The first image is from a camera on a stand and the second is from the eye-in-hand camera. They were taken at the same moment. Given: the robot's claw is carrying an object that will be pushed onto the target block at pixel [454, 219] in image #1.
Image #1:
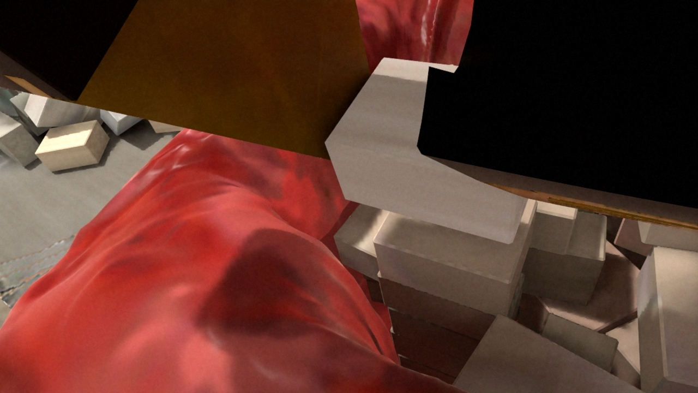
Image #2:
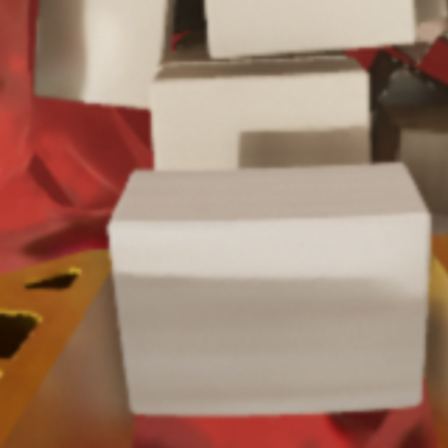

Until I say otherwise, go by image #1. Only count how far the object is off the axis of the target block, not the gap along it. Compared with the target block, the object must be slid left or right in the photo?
Right
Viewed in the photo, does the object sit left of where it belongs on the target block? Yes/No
Yes
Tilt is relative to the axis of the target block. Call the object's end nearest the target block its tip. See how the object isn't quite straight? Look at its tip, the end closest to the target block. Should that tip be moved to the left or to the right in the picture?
Left
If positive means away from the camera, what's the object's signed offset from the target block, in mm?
-7.3 mm
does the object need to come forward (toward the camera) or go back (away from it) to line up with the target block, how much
back, 7.3 mm
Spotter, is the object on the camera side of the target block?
Yes
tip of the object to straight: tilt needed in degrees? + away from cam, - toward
-4°
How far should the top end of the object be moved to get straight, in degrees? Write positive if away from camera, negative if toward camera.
+4°
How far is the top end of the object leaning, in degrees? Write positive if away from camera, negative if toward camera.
-4°
